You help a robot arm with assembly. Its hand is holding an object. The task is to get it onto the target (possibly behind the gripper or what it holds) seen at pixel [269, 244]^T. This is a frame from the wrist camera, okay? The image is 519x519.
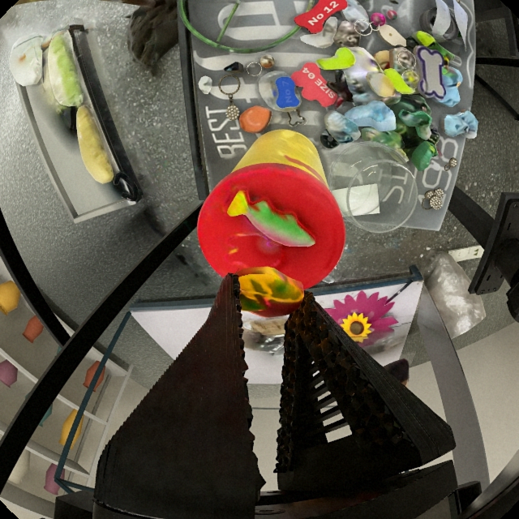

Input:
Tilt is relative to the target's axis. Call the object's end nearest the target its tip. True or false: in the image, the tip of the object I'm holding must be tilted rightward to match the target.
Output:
True
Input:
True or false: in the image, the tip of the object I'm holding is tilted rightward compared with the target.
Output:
False
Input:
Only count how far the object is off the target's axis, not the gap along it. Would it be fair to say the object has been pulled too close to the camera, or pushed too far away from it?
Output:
pulled
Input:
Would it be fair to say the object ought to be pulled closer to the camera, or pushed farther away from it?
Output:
pushed
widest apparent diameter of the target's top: 149 px
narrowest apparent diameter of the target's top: 123 px
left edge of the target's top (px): [197, 234]
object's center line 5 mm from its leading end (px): [264, 299]
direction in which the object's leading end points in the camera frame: [0.05, -0.63, 0.78]
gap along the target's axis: 43.9 mm
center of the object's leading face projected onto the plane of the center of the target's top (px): [272, 233]
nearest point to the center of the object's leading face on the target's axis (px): [261, 301]
